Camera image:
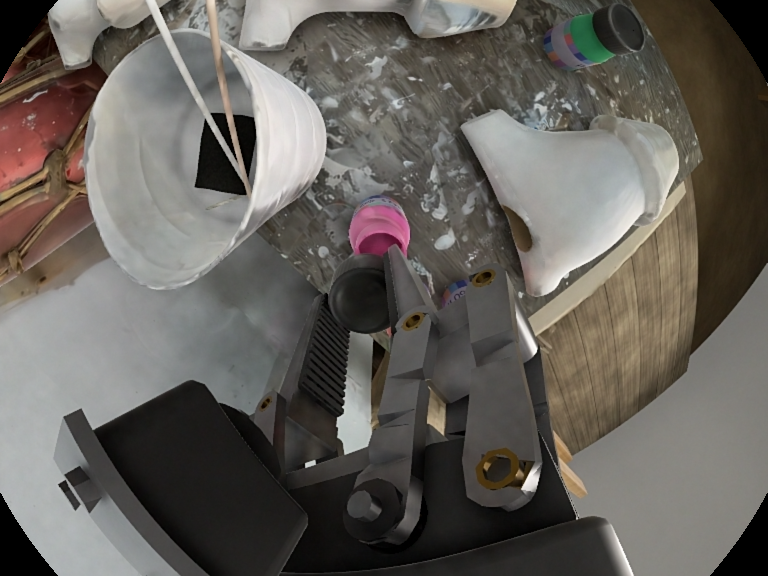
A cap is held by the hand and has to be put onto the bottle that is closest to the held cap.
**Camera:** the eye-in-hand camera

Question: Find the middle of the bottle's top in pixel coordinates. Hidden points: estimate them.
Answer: [380, 255]

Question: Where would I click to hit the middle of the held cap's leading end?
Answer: [367, 286]

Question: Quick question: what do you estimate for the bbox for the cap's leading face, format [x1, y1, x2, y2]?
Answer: [331, 252, 402, 316]

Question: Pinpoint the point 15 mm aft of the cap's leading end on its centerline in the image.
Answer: [366, 301]

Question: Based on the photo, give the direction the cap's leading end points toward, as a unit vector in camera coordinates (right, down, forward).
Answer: [-0.04, -0.46, 0.89]

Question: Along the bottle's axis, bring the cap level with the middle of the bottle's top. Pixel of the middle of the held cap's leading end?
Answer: [367, 273]

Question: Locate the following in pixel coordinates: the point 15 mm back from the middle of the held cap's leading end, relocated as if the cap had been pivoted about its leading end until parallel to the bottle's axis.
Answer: [366, 301]

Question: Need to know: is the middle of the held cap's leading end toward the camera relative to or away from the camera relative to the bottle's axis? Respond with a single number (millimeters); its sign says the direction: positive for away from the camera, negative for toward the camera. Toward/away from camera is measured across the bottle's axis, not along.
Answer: 10.6

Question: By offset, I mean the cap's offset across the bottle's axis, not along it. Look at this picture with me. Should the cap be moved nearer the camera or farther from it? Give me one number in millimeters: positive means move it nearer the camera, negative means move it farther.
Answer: +10.6 mm
